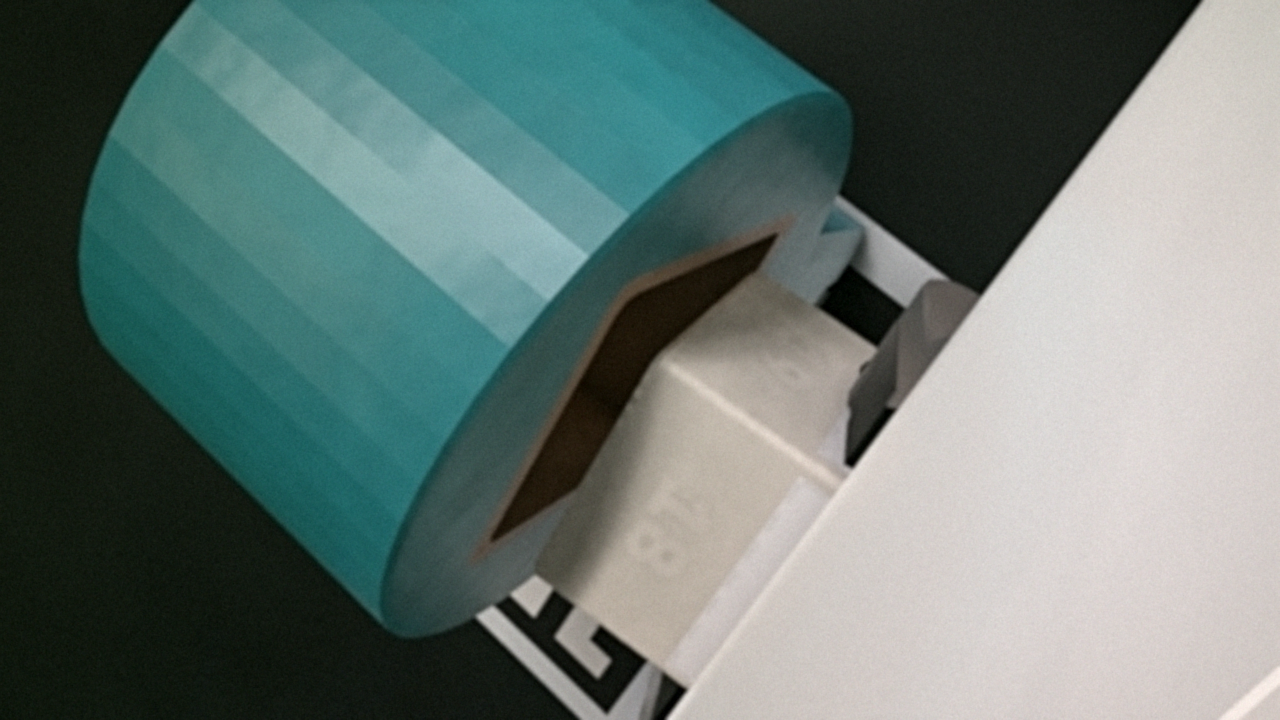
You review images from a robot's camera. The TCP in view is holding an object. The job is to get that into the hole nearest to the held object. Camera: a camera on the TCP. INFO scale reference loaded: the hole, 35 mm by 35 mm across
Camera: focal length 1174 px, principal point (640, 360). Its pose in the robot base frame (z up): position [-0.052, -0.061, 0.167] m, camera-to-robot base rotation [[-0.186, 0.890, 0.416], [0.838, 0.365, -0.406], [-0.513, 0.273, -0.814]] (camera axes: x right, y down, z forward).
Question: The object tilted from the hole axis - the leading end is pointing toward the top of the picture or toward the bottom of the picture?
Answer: down

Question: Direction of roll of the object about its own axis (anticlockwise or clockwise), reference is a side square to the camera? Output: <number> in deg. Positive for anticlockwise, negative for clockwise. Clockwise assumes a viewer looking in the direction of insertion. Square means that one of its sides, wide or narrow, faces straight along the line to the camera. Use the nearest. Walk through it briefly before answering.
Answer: Across its leading end, its midline runs from (589, 508) to (712, 304)
Square to the camera, that would run from (566, 526) to (727, 299)
So it's rolled about 32° anticlockwise
Final answer: 32

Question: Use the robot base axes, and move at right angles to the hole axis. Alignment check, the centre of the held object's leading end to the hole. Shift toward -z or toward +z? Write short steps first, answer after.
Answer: Move toward the bottom of the picture ≈ -2.0 mm, along [0.79, -0.26, 0.56]
Move further from the camera ≈ 2.8 mm, along [0.53, -0.17, -0.83]
z: -2.0 × 0.56 + 2.8 × -0.83 = -3.4 mm
Final answer: -z

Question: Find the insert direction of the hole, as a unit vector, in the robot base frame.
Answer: [-0.31, -0.95, 0.00]

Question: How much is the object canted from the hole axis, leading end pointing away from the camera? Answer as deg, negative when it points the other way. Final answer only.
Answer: -6

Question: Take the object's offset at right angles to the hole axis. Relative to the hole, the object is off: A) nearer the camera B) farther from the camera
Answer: A

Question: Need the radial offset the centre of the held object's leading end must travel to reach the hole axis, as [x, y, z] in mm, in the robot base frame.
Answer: [-0.1, 0.0, -3.4]

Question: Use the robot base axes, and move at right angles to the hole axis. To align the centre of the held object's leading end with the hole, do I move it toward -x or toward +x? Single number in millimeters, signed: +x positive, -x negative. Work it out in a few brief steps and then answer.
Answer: Move toward the bottom of the picture ≈ -2.0 mm, along [0.79, -0.26, 0.56]
Move further from the camera ≈ 2.8 mm, along [0.53, -0.17, -0.83]
x: -2.0 × 0.79 + 2.8 × 0.53 = -0.1 mm
Final answer: -0.1

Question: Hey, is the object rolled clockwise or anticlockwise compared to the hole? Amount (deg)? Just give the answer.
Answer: 1° clockwise

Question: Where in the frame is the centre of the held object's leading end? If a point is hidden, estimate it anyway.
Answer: (647, 412)

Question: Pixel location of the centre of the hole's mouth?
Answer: (639, 382)

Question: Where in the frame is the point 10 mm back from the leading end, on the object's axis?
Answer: (723, 466)

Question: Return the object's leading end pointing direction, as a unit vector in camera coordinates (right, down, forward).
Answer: [-0.81, -0.57, 0.15]

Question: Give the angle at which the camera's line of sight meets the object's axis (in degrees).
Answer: 83

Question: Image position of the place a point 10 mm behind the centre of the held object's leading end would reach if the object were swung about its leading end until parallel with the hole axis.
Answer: (717, 472)

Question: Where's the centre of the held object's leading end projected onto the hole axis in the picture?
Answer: (663, 402)

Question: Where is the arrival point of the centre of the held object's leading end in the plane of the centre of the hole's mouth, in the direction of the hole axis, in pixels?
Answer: (623, 392)
